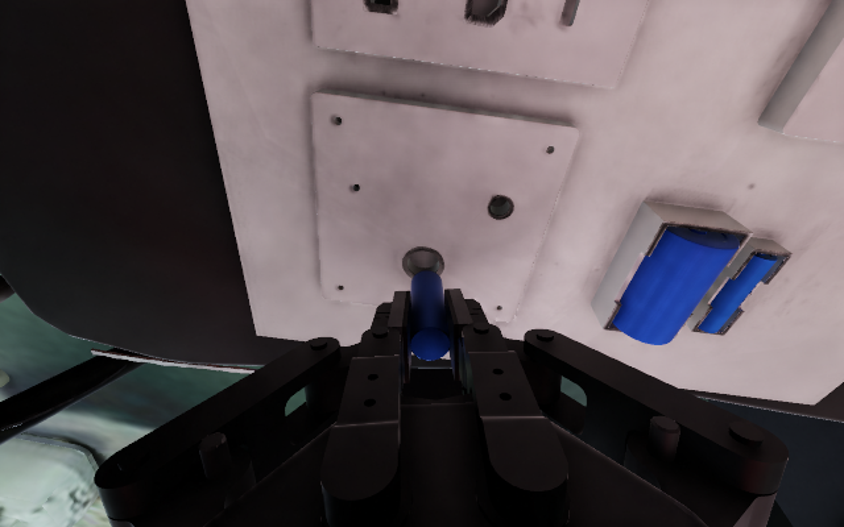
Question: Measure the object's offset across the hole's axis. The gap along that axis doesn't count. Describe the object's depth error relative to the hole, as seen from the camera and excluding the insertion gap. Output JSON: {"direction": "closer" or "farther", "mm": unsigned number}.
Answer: {"direction": "farther", "mm": 4}
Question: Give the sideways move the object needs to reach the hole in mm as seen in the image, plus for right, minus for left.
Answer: -3 mm
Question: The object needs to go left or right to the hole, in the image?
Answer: Left
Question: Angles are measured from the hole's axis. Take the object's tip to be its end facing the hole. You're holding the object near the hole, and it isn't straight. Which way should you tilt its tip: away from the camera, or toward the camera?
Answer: toward
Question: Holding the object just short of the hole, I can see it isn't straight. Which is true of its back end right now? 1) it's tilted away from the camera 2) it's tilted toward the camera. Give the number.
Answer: 2
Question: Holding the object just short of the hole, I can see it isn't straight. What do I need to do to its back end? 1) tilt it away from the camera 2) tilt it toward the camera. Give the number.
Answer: 1
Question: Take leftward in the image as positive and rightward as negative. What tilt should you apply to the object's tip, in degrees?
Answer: -3.7°
